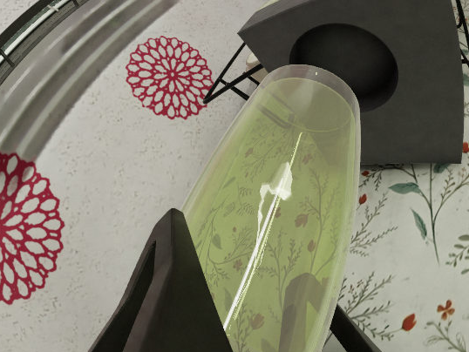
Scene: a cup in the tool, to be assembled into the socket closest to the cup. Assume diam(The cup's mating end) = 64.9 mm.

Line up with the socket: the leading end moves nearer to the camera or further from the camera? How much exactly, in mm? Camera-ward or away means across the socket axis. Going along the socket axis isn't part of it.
Nearer, 10.0 mm
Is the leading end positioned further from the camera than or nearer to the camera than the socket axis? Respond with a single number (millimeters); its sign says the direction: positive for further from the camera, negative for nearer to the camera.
10.0
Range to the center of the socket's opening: 16.5 cm
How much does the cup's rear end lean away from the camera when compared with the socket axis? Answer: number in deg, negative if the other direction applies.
4
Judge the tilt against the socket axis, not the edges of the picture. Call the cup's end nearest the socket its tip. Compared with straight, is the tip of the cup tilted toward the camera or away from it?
The tip is tilted 4° toward the camera.
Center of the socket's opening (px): [343, 73]
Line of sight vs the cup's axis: 48°
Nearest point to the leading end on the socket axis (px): [338, 98]
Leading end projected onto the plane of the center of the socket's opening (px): [316, 78]
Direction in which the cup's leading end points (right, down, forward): [0.35, -0.90, 0.24]
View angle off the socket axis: 35°
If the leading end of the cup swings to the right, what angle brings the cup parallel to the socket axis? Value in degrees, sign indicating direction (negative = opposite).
0
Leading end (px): [309, 102]
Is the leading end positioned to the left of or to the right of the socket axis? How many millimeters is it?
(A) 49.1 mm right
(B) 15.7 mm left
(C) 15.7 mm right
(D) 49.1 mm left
B
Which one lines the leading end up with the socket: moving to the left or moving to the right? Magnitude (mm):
Right, 15.7 mm
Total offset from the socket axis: 18.6 mm
